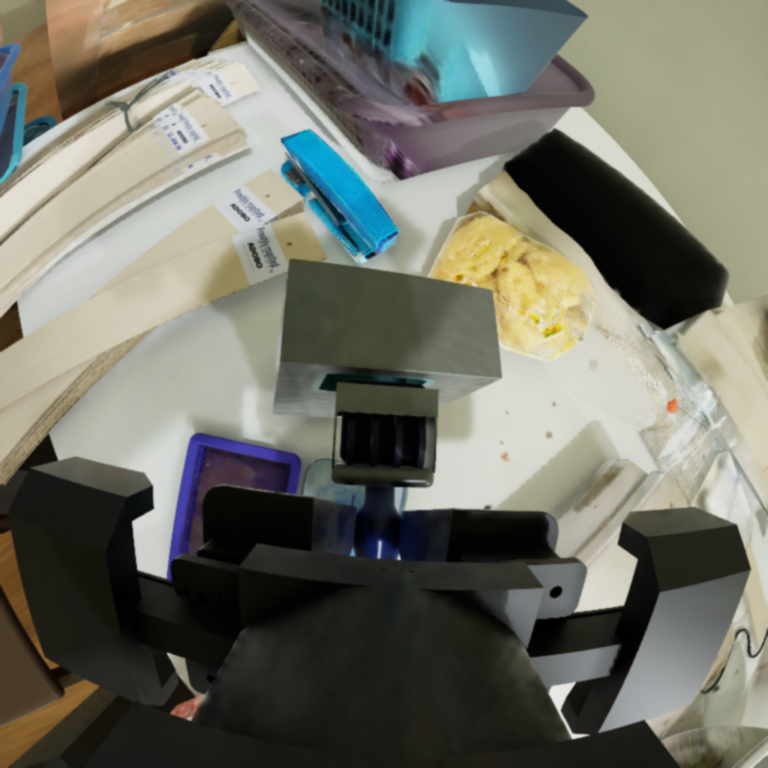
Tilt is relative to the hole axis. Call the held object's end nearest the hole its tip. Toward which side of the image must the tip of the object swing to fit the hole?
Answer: Left
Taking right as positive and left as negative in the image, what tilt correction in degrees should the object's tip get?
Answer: -3°
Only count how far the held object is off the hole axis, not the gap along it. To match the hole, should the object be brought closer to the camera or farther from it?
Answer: Farther
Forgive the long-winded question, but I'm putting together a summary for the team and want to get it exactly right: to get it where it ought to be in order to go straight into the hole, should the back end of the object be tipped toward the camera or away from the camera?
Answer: Toward
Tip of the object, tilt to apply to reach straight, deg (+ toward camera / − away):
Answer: -5°
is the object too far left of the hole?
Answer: no
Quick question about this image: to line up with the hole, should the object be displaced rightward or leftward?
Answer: It should be displaced leftward.
